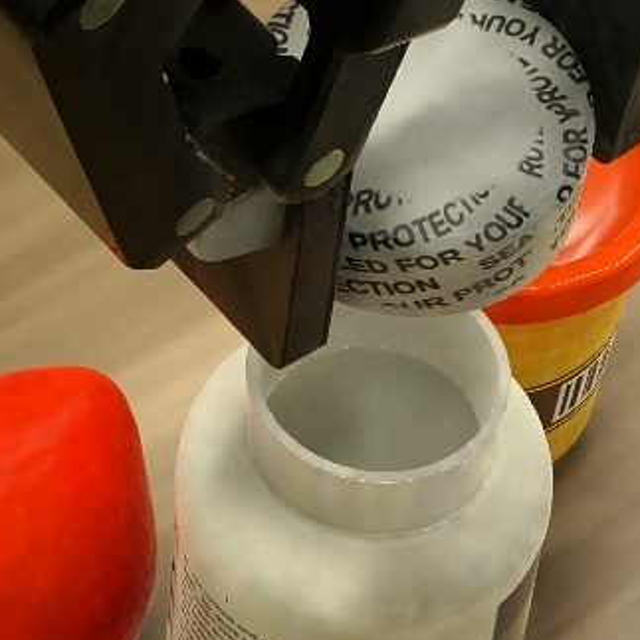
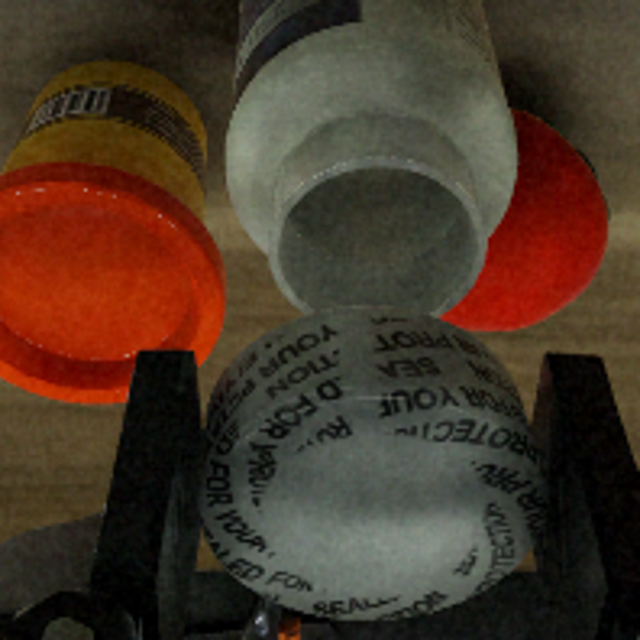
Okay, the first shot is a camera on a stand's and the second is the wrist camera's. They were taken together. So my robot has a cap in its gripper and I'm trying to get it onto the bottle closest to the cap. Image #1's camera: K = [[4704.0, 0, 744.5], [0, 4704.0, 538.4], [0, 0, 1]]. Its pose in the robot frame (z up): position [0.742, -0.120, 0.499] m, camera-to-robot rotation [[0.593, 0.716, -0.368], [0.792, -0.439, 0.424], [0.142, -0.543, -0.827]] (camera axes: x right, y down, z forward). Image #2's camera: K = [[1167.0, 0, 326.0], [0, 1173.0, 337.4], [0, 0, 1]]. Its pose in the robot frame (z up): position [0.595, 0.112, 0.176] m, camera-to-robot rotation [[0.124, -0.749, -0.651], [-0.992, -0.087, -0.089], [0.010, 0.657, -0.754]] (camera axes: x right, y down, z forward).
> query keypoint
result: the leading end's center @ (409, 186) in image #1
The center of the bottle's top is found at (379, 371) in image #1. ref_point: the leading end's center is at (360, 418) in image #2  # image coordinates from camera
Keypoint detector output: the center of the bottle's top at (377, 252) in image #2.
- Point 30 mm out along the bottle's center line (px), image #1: (399, 220)
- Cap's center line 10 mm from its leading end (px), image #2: (365, 477)
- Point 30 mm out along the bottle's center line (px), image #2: (387, 397)
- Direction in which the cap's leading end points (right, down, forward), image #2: [-0.03, -0.64, 0.76]
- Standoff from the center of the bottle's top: 31 mm
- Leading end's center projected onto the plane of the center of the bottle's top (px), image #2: (353, 264)
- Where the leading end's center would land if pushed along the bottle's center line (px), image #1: (387, 345)
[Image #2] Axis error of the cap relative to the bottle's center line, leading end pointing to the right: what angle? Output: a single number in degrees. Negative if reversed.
-1
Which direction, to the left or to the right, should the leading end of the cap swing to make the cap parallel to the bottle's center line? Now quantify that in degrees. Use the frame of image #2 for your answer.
Right, 1 degree
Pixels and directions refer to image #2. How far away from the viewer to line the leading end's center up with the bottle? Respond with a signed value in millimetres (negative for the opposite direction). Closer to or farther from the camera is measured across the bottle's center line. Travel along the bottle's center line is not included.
-2
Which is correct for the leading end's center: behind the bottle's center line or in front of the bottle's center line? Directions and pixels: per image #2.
Behind
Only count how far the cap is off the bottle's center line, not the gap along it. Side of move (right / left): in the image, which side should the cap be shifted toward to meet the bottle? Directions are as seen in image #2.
Right
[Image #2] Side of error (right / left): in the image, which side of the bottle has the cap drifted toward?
Left
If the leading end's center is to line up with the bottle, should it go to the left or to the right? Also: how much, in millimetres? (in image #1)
Left, 1 mm
